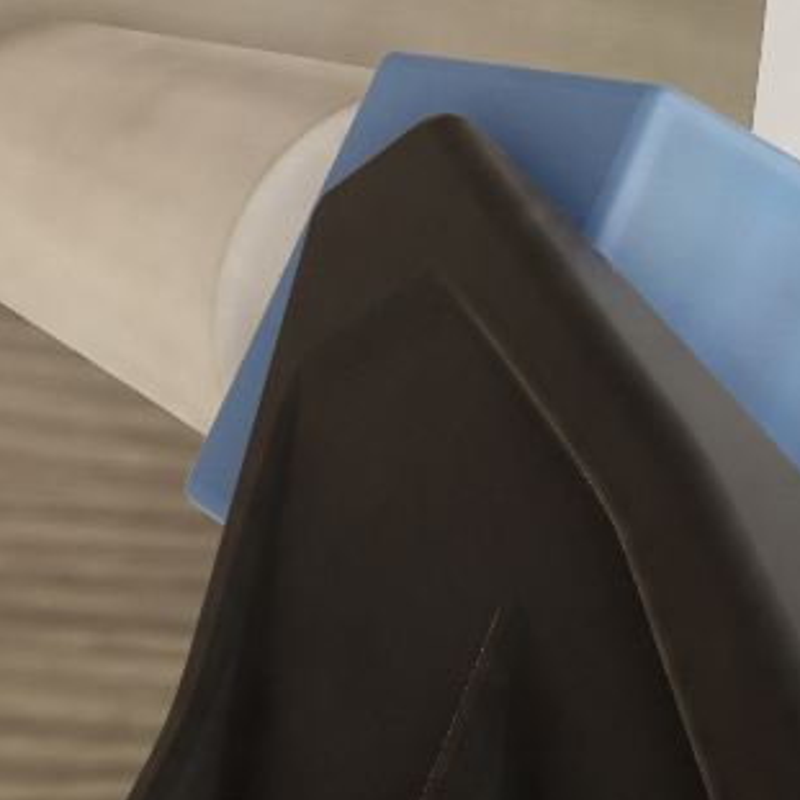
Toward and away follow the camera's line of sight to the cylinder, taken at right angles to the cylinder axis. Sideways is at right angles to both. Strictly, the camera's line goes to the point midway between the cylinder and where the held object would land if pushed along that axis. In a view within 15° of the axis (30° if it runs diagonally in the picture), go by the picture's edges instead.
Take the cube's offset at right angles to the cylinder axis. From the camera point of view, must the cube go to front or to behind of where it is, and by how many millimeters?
To behind, 4.0 mm

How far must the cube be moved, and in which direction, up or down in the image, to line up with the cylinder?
2.0 mm up
